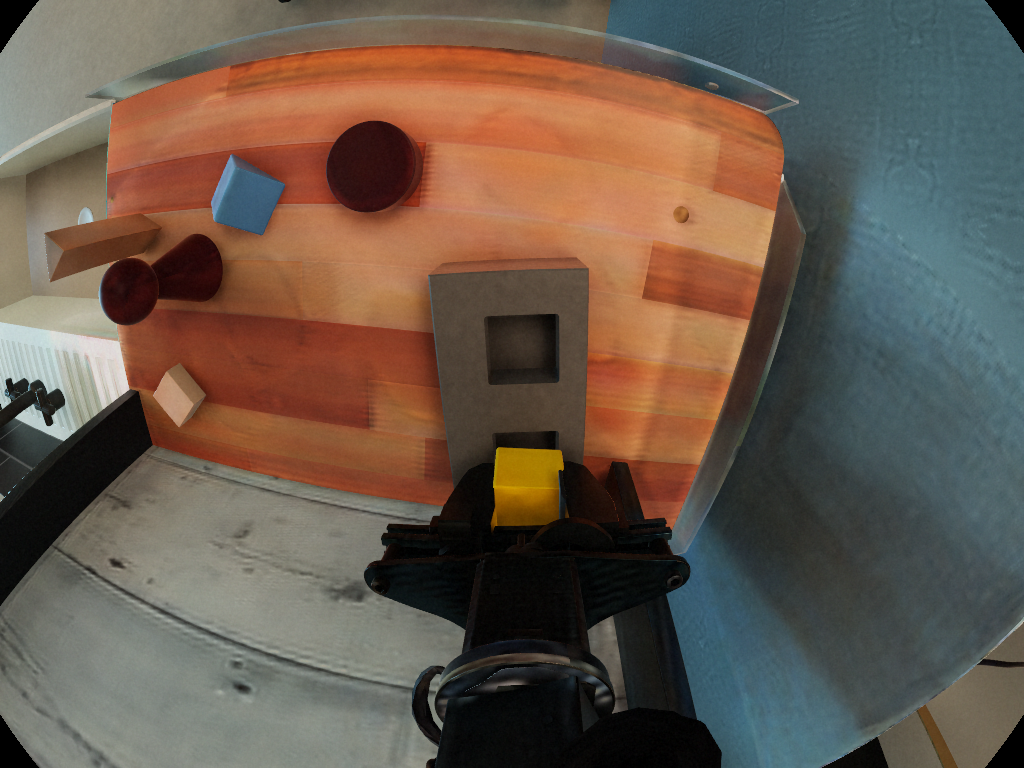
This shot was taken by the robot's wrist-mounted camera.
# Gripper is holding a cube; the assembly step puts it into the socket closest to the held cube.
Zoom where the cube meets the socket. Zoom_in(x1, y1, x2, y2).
zoom_in(460, 410, 600, 550)
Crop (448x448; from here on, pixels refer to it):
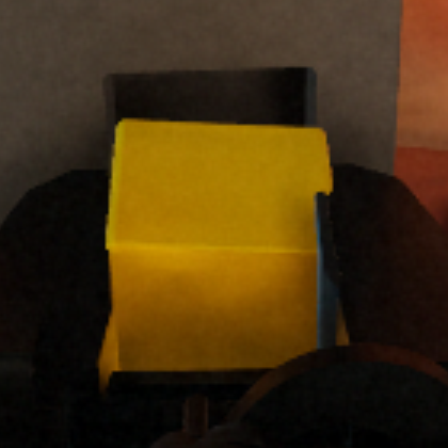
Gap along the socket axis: 5.0 mm

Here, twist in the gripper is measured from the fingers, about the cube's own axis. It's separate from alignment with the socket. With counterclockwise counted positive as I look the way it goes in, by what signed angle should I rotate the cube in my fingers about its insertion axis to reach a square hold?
5°

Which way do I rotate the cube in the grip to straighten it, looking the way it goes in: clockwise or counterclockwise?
counterclockwise
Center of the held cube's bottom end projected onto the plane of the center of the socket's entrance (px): (214, 183)
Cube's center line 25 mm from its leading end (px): (217, 322)

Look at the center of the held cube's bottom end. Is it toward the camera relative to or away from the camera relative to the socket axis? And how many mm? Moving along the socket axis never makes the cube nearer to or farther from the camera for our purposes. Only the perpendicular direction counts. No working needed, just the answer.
Away, 4.4 mm
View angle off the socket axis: 35°

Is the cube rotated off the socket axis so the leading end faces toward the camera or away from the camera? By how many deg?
0°

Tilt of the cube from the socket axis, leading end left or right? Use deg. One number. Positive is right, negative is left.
+1

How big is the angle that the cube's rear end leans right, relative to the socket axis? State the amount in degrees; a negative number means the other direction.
-1

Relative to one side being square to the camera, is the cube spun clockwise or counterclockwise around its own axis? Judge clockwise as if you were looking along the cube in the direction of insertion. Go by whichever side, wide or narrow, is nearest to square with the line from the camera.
Clockwise
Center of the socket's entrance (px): (212, 158)
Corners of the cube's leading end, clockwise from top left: (117, 115), (325, 124), (304, 283), (112, 276)
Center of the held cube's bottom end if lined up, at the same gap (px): (212, 179)
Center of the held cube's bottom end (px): (215, 204)
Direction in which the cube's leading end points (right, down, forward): [0.02, -0.42, 0.91]
